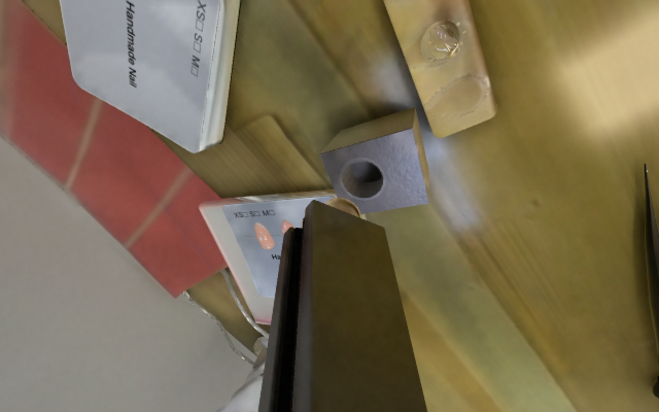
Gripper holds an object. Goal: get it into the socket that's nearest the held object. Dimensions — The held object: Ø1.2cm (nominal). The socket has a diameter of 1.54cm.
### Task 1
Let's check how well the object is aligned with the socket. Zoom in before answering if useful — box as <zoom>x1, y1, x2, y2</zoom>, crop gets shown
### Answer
<zoom>280, 140, 410, 270</zoom>
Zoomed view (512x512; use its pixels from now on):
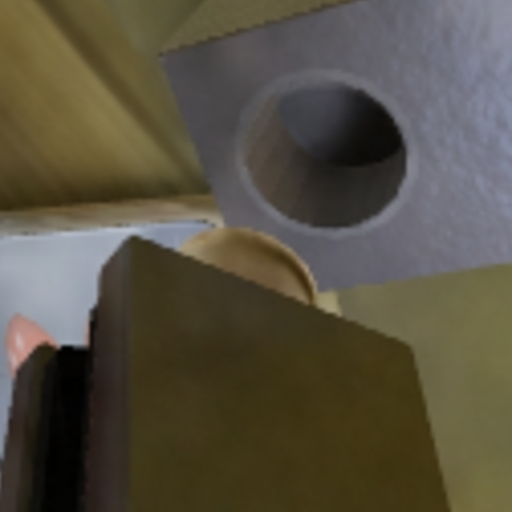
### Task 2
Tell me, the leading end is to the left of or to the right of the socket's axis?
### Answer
Left
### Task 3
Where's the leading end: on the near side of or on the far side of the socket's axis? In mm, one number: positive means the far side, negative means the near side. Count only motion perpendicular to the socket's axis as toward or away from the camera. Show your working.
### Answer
Leading end at (241, 289), socket at (323, 157)
Gap along the axis ≈ 21.9 mm
Pushed straight in, it lands at (299, 166)
Its miss has a component of 17.7 px to the far side
Scale that way ≈ 9.33 px/mm
Offset = 17.7 / 9.33 = 1.9 mm
So: 1.9
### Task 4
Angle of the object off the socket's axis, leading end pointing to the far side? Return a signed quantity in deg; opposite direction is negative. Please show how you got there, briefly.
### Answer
Leading end at (241, 289)
10 mm back along its center line: (206, 375)
If it were straight, that would be at (206, 365)
The difference has a component of 9.1 px to the far side
At about 10.64 px/mm, that's 9.1 / 10.64 = 0.9 mm
Its back end leans asin(0.9 / 10) = 5° that way, so its leading end points to the near side
So: -5
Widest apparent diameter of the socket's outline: 164 px
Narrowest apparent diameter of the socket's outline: 146 px
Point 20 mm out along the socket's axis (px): (275, 267)
